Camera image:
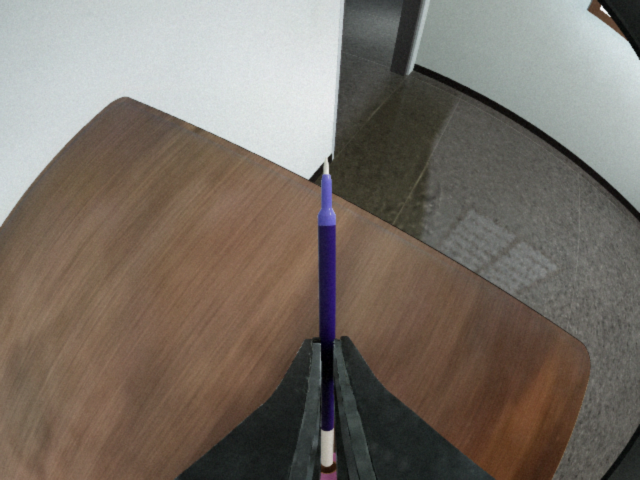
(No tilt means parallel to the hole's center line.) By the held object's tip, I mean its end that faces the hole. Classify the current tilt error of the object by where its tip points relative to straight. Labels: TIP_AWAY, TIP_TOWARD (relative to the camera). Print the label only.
TIP_AWAY
